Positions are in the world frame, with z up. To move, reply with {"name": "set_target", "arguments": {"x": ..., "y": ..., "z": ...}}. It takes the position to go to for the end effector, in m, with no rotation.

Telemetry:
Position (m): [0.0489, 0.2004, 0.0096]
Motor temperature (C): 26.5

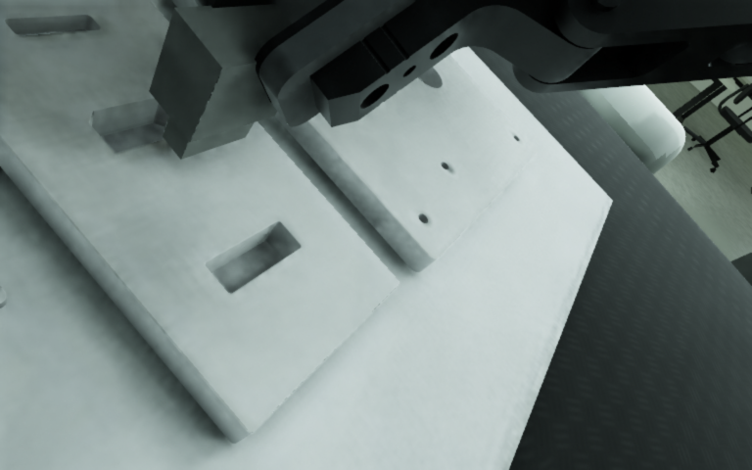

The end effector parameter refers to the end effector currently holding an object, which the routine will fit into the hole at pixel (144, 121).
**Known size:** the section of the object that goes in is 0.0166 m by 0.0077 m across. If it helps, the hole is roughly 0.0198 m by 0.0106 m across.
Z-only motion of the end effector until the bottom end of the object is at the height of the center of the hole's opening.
{"name": "set_target", "arguments": {"x": 0.0489, "y": 0.2004, "z": 0.0026}}
